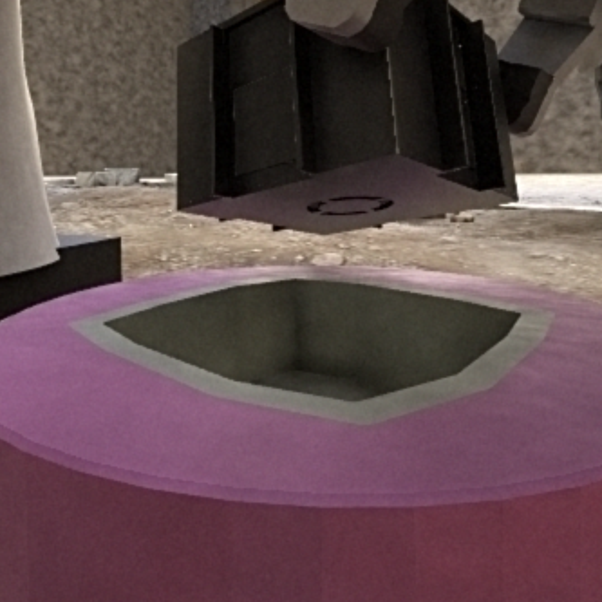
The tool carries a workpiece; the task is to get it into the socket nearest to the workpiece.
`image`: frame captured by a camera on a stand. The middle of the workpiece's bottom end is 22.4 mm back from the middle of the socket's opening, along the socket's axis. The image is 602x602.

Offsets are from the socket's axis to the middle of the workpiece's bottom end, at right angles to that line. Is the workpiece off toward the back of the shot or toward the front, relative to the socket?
Toward the back
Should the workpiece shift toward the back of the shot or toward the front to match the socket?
Toward the front
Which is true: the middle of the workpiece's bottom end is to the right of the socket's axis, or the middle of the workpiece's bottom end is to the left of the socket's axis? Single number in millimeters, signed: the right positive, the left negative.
8.6
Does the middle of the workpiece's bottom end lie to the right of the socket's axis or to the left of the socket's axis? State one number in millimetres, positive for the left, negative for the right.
-8.6
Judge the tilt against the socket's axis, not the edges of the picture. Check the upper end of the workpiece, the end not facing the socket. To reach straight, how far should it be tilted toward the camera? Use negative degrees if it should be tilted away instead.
16°
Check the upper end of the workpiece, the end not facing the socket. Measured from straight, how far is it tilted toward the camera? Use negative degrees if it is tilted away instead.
-16°
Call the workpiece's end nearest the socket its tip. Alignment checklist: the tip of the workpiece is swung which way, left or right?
right
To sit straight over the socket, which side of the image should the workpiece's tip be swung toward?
Left
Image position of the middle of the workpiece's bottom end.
[349, 206]
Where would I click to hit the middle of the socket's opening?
[314, 318]
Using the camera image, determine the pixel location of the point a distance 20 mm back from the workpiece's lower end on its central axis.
[344, 133]
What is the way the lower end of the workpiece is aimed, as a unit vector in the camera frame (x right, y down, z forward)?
[0.04, 0.97, -0.24]
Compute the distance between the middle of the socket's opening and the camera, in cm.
13.0 cm
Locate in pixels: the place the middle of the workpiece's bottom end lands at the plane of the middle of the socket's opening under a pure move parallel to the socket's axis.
[350, 292]
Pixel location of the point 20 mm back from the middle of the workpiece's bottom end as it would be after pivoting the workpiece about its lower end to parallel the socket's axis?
[348, 128]
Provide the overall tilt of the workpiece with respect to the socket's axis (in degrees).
16
